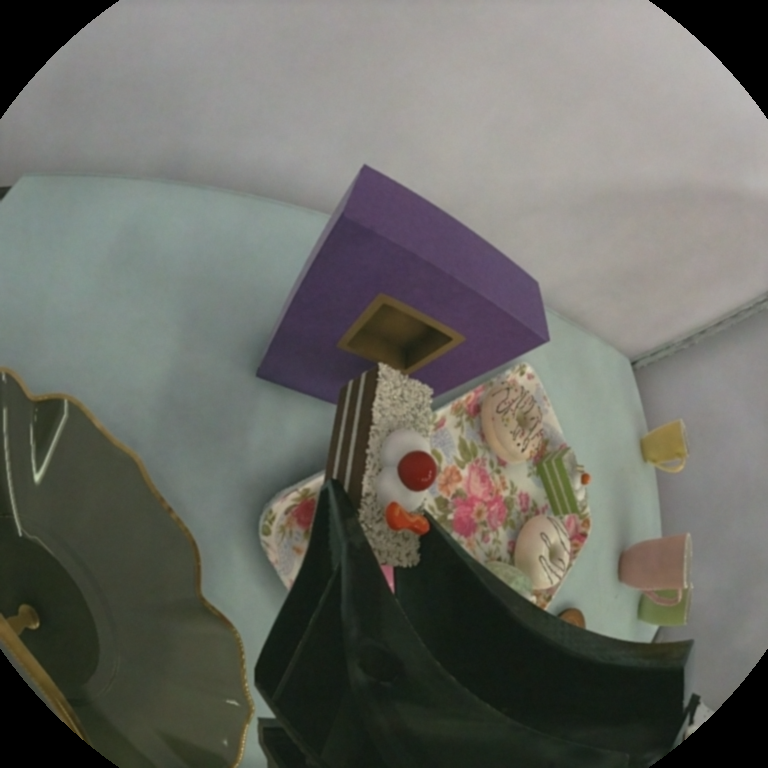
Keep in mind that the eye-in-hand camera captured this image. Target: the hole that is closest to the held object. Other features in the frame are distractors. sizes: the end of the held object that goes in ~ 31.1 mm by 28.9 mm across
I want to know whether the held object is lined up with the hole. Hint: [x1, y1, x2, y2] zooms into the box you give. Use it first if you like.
[180, 190, 580, 590]
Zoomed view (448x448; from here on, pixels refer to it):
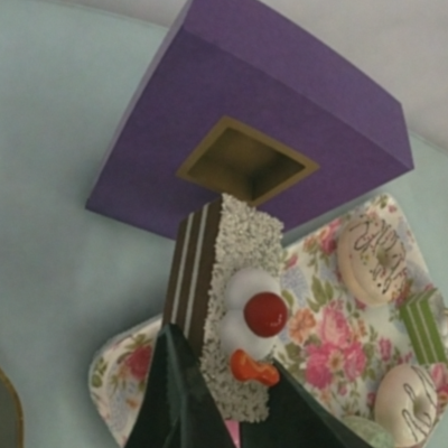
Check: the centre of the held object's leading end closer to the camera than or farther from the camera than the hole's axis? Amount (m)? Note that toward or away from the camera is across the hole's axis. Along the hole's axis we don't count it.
Farther, 0.0139 m
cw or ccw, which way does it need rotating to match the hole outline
ccw
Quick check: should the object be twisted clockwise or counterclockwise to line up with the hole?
counterclockwise
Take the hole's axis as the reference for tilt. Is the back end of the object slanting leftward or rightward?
It slants rightward.
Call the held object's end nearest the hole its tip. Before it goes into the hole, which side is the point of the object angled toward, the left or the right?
It's angled toward the left.
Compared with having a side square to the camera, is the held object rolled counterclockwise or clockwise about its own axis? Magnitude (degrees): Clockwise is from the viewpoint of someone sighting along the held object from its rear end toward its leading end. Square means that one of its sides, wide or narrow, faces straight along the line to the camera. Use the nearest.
Clockwise, 35 deg
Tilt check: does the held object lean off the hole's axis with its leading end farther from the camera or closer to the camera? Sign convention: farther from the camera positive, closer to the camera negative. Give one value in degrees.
+1
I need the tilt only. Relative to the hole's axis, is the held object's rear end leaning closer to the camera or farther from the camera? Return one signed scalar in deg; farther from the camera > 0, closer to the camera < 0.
-1
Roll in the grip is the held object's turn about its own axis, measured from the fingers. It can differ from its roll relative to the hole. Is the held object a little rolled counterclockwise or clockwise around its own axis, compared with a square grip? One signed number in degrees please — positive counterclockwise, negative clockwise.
-7
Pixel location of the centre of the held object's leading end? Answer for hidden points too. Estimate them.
[229, 219]
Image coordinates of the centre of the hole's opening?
[242, 169]
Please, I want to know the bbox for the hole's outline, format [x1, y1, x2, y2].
[183, 125, 308, 202]
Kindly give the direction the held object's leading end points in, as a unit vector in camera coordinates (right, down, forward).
[0.10, -0.88, 0.46]
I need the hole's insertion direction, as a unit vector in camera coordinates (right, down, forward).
[0.13, -0.88, 0.45]
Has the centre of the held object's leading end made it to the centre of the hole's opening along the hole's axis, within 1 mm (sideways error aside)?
No
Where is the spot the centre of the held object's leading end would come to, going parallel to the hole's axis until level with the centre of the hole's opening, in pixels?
[234, 188]
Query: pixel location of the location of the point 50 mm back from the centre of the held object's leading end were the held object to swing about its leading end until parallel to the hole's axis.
[210, 351]
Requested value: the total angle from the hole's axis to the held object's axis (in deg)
2 deg
